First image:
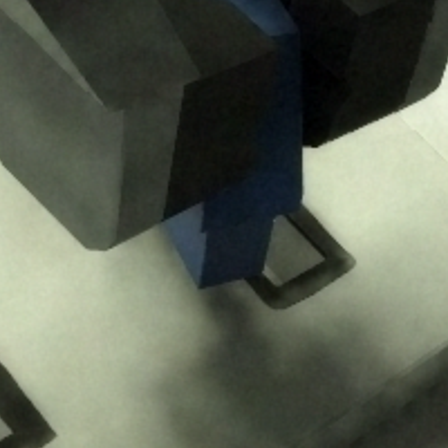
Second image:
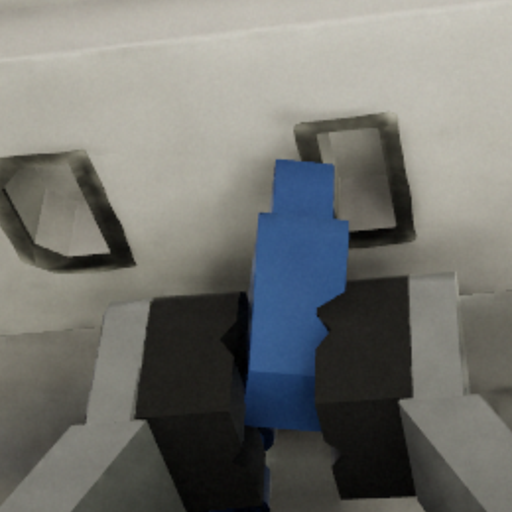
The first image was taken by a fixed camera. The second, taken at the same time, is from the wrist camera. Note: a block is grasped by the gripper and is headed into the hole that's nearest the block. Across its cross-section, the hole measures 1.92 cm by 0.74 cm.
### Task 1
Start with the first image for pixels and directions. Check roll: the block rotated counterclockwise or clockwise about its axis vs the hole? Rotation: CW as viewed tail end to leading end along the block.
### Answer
clockwise

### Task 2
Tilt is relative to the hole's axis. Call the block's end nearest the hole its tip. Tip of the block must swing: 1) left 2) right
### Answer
1

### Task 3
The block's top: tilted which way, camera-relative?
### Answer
Away from the camera.

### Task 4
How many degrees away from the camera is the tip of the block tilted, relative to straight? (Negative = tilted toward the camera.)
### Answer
-3°

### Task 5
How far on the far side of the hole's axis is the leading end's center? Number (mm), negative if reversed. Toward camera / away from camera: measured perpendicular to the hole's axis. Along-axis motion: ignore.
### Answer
-6

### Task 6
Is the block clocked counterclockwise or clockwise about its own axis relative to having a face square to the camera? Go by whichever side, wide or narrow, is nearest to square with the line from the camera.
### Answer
counterclockwise
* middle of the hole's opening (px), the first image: [243, 209]
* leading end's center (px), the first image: [192, 214]
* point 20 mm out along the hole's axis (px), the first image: [283, 72]
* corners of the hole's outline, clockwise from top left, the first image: [155, 162], [212, 136], [330, 257], [276, 288]
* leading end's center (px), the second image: [296, 217]
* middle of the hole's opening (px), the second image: [358, 184]
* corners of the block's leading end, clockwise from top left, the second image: [275, 158], [334, 164], [315, 270], [261, 265]
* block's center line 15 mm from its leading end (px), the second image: [292, 317]
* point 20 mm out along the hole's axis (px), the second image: [360, 325]
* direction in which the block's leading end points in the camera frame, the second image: [0.02, -0.70, 0.71]
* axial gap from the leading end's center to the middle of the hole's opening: 4 mm
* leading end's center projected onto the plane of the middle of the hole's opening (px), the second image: [297, 191]
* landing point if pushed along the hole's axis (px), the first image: [186, 239]
